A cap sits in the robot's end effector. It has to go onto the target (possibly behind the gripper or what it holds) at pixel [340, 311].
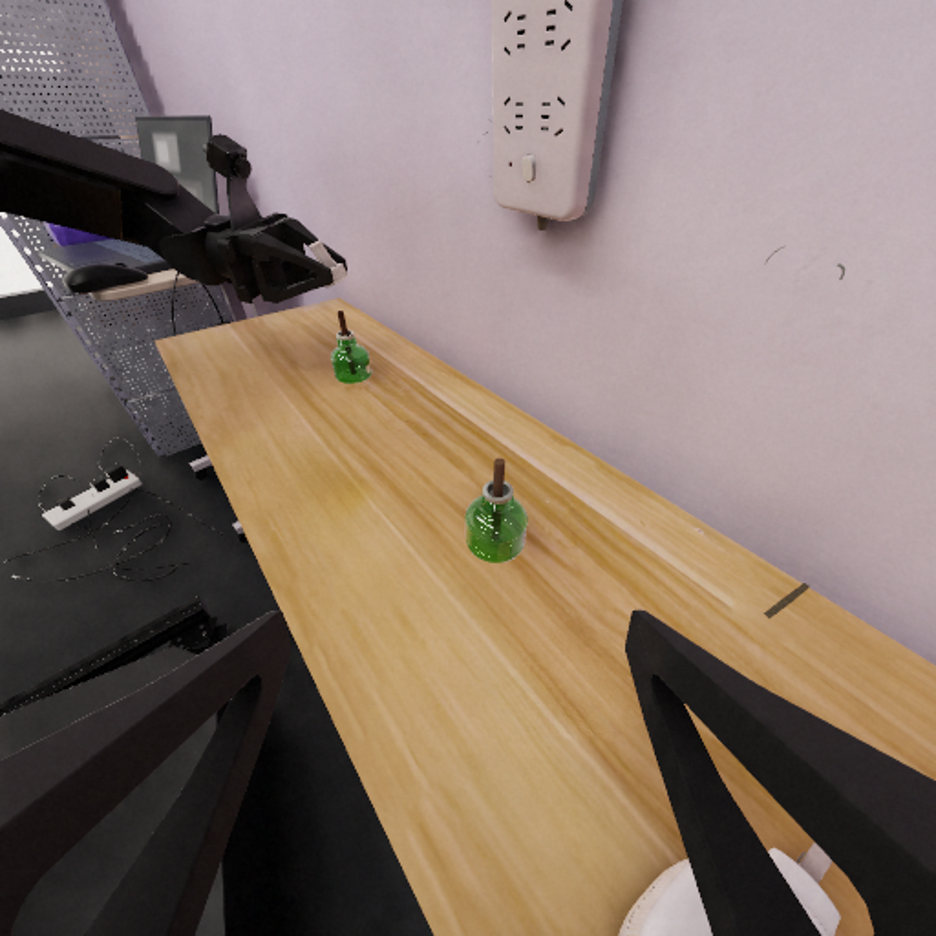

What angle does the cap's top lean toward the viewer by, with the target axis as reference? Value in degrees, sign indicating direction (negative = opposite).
-9.3

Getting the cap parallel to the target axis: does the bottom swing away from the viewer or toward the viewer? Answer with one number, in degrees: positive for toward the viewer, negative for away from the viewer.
-9.3

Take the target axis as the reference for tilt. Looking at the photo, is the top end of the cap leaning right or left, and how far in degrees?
Left, 21.0°

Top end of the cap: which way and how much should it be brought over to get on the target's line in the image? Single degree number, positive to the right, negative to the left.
21.0°

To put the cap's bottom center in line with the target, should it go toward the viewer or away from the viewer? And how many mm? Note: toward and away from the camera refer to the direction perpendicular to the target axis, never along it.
Unclear from this view: probably between 24.0 mm toward and 0.0 mm. A closer look or another angle would help.

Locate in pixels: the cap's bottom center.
[337, 281]

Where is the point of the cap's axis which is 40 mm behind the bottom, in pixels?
[315, 244]

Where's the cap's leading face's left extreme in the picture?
[325, 287]

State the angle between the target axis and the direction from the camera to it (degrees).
70.9 degrees

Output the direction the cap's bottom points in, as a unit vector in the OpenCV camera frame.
[0.39, 0.71, 0.58]

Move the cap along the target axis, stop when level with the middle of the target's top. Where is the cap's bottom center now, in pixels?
[343, 309]

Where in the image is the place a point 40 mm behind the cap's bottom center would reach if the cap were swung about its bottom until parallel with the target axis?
[328, 241]
